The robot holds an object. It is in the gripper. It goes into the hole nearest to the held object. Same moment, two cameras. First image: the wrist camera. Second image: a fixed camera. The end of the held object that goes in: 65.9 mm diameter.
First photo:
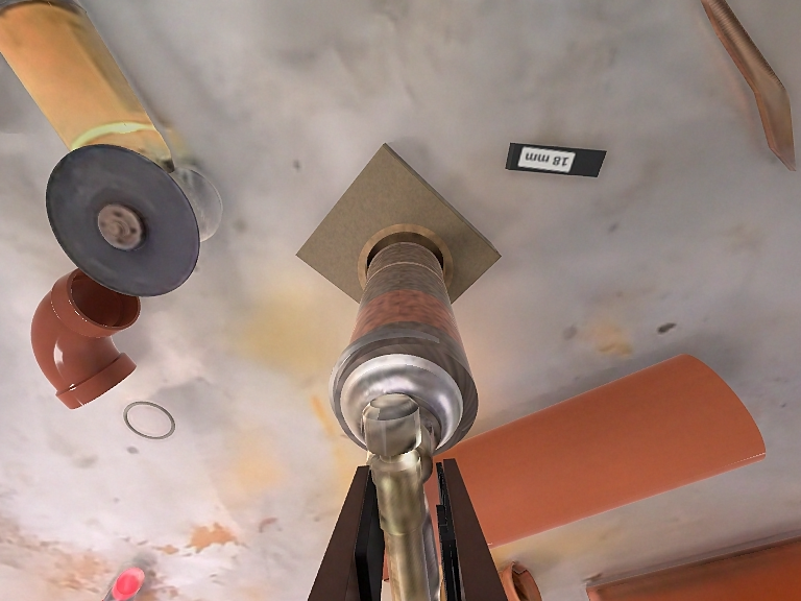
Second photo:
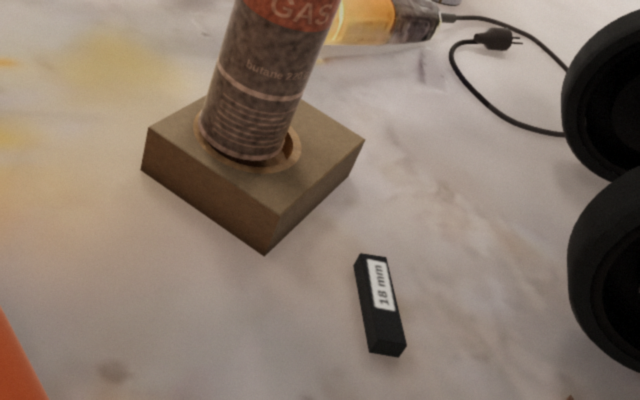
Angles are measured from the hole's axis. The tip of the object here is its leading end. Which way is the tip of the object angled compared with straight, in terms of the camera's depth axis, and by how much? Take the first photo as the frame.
Away from the camera, 2.0°
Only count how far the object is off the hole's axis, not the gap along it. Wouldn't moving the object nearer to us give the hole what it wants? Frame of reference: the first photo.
Yes
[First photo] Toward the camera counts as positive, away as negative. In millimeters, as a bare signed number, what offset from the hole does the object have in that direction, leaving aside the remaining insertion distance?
-6.1
